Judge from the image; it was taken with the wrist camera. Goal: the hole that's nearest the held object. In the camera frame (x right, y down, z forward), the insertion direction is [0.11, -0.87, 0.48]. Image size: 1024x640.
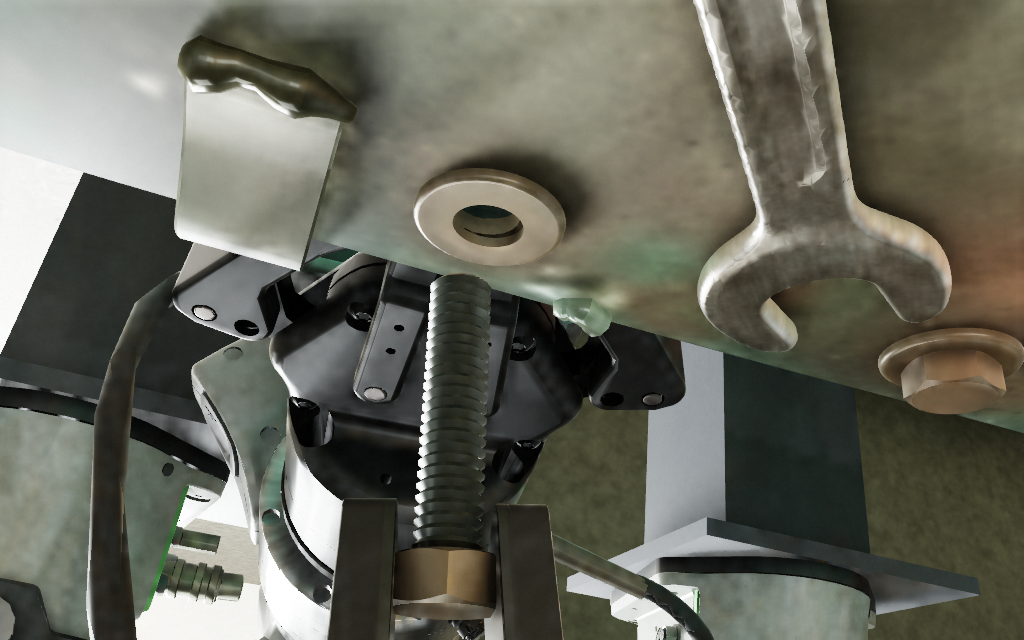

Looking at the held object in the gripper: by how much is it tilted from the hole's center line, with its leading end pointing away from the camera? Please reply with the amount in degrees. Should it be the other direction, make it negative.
-0.9

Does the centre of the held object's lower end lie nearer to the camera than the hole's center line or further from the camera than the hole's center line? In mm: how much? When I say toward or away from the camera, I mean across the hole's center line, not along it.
nearer, 0.2 mm

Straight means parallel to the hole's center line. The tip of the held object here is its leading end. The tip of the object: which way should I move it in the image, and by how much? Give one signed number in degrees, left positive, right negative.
-5.5°

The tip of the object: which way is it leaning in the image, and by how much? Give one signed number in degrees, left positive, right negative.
5.5°

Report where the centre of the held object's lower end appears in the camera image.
[461, 285]

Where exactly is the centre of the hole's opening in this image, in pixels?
[488, 226]

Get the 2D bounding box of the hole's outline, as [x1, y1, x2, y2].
[452, 204, 523, 246]

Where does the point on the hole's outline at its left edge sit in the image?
[452, 220]

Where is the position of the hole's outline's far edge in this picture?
[484, 246]

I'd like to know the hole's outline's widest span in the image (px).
72 px

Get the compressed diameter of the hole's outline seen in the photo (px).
41 px

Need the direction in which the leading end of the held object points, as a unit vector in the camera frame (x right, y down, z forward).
[0.02, -0.89, 0.46]

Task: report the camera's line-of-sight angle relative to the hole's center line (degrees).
55.0 deg

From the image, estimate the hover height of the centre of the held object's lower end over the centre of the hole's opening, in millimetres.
11.4 mm

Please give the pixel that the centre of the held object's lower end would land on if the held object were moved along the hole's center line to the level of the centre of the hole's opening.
[471, 222]

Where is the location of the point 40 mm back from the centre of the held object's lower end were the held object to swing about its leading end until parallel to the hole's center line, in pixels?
[416, 554]
